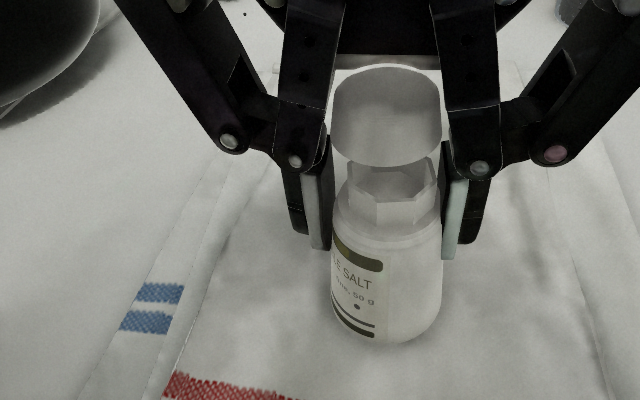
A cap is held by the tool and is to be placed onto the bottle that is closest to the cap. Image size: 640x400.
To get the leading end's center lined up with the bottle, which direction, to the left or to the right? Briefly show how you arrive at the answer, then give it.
Leading end at (385, 130), bottle at (390, 171)
Gap along the axis ≈ 11.4 mm
Pushed straight on, it lands at (384, 160)
Its miss has a component of 7.5 px to the left
Scale that way ≈ 3.28 px/mm
Offset = 7.5 / 3.28 = 2.3 mm
Answer: right
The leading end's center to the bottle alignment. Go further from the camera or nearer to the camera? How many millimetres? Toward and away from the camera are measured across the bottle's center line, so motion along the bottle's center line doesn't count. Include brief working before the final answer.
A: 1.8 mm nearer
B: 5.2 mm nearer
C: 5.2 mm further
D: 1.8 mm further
Leading end at (385, 130), bottle at (390, 171)
Gap along the axis ≈ 11.4 mm
Pushed straight on, it lands at (384, 160)
Its miss has a component of 11.0 px further from the camera
Scale that way ≈ 2.1 px/mm
Offset = 11.0 / 2.1 = 5.2 mm
Answer: B
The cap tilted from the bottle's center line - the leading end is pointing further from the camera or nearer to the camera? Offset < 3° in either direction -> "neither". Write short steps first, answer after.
Leading end at (385, 130)
10 mm back along its center line: (386, 101)
If it were straight, that would be at (386, 101)
The difference has a component of 0.3 px further from the camera
At about 1.96 px/mm, that's 0.3 / 1.96 = 0.2 mm
Its upper end leans asin(0.2 / 10) = 1° that way, so its leading end points nearer to the camera
Answer: neither
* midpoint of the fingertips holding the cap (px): (382, 237)
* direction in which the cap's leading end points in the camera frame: [0.07, 0.73, 0.68]
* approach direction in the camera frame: [0.06, 0.72, 0.70]
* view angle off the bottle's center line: 49°
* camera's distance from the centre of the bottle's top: 14.7 cm
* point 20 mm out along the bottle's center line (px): (394, 116)
